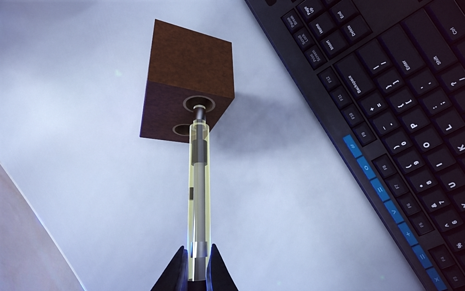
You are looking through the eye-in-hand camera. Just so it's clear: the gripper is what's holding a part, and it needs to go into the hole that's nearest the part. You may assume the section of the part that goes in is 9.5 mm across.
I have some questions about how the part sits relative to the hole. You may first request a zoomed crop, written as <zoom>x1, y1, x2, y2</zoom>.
<zoom>140, 80, 240, 180</zoom>
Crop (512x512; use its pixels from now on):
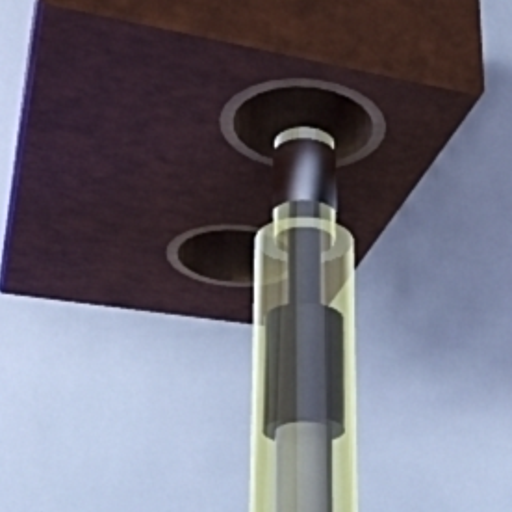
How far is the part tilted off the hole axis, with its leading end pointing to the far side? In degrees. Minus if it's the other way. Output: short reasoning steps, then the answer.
If it were straight, the part would be seen about 58° from end-on
It's seen about 57° from end-on
Its tail end leans 58 - 57 = 1° to the near side, so its leading end points to the far side
Final answer: 1
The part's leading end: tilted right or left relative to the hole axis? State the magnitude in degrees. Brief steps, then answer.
Leading end at (304, 143)
30 mm back along its center line: (304, 420)
If it were straight, that would be at (300, 421)
The difference has a component of 3.5 px right
At about 10.92 px/mm, that's 3.5 / 10.92 = 0.3 mm
Its tail end leans asin(0.3 / 30) = 1° that way, so its leading end points left
Final answer: Left, 1 deg
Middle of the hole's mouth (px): (303, 127)
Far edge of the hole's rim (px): (302, 164)
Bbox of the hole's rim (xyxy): [232, 86, 373, 164]
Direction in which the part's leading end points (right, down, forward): [-0.05, -0.92, 0.40]
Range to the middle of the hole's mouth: 12.6 cm
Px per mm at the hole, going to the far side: 5.4
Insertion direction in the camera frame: [-0.04, -0.92, 0.39]
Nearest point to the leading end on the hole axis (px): (303, 144)
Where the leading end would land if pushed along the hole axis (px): (304, 126)
